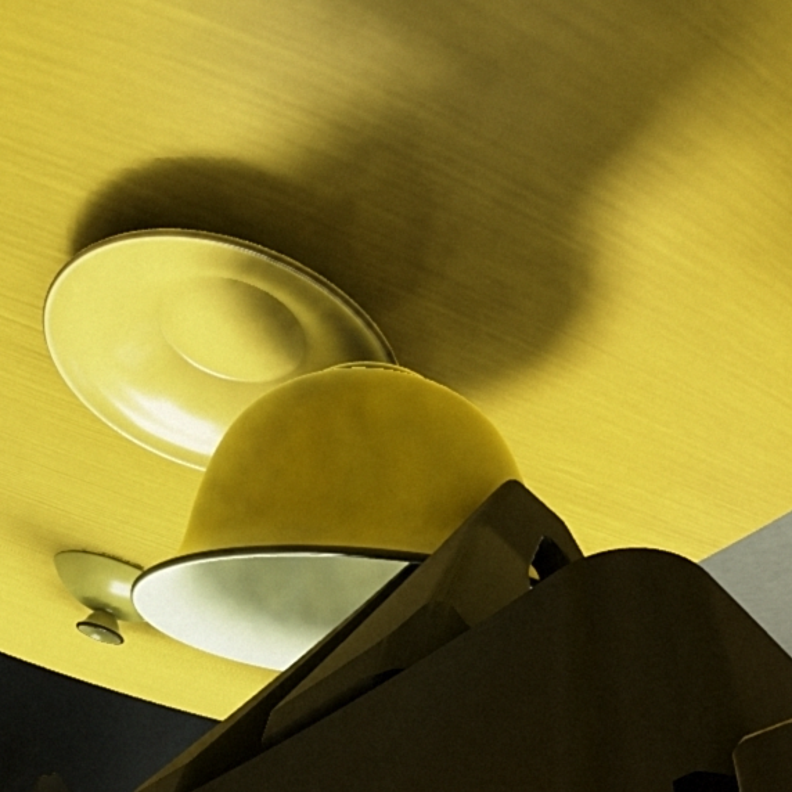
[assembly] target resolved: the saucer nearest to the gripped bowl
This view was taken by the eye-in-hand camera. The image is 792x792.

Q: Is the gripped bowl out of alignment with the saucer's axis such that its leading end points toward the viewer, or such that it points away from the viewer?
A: toward
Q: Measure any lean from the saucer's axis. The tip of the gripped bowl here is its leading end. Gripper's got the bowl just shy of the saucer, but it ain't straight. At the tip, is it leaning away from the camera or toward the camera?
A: Toward
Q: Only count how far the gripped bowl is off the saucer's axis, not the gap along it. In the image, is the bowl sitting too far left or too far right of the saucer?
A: Right
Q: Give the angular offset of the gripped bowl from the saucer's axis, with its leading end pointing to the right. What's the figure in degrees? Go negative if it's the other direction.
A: -6
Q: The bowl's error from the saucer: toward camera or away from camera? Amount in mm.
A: Toward camera, 13.7 mm.
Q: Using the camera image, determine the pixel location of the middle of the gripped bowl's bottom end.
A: [371, 403]
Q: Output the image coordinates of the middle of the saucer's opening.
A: [214, 381]
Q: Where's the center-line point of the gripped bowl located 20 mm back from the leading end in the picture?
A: [367, 478]
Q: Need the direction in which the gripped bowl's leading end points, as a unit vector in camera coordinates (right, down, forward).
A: [0.01, -0.83, 0.55]
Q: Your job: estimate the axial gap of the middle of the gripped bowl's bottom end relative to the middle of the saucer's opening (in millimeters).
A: 4.1
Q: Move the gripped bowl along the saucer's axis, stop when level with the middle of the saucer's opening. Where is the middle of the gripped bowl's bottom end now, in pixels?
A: [373, 389]
